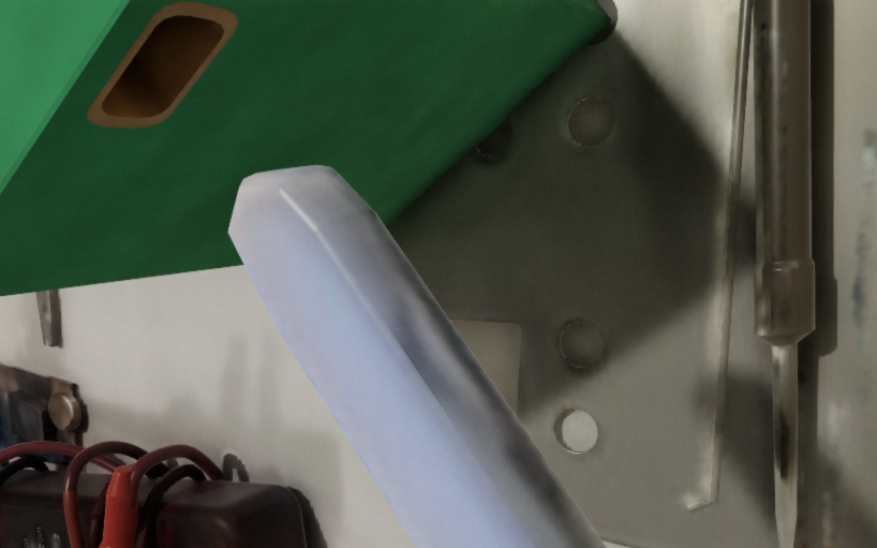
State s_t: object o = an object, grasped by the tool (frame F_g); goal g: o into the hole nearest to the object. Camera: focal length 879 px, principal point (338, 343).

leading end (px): (259, 178)
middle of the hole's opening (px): (162, 69)
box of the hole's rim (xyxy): [101, 15, 223, 117]
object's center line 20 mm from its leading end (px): (370, 343)
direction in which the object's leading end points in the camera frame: [-0.54, -0.82, 0.20]
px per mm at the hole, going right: 9.7
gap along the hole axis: 16 mm
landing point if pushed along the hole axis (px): (181, 57)

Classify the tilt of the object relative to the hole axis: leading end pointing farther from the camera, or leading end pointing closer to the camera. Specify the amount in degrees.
1° closer

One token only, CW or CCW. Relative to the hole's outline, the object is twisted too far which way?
CCW

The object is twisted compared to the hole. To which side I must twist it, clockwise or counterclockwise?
Clockwise

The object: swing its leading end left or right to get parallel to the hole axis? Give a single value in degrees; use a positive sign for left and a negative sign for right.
-1

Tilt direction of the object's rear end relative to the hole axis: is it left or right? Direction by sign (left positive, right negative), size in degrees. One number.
-1
